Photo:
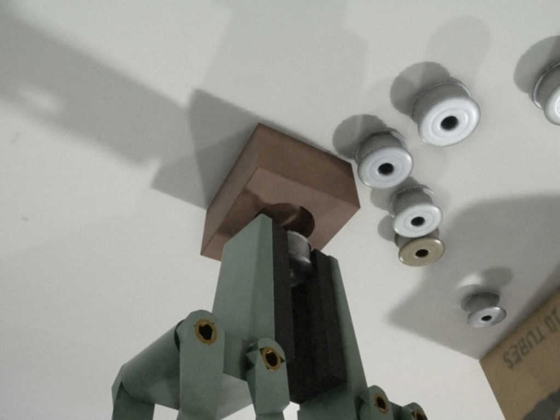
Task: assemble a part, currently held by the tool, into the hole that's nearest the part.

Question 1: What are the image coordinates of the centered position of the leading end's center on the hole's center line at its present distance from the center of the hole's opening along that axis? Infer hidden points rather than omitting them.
(284, 241)

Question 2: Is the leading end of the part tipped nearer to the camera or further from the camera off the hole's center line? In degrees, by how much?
0°

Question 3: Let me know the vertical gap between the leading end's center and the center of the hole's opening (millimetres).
8.5

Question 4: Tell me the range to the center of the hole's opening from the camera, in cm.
17.2 cm

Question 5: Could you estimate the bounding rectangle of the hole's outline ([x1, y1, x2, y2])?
[252, 202, 314, 246]

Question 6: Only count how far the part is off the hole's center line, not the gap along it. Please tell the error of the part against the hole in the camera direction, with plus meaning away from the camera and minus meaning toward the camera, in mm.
+3.6 mm

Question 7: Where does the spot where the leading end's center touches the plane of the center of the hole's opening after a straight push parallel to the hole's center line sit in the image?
(281, 231)

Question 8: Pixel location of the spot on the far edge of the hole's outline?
(284, 246)

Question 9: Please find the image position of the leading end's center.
(282, 248)

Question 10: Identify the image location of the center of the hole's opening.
(283, 225)

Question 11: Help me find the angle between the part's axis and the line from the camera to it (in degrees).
49

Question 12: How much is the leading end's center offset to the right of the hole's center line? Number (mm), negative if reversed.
-0.8

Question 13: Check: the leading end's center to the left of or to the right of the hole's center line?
left

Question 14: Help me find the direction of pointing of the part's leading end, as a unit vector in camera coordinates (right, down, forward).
[-0.02, -0.70, 0.71]

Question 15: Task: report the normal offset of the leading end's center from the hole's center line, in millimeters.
3.6
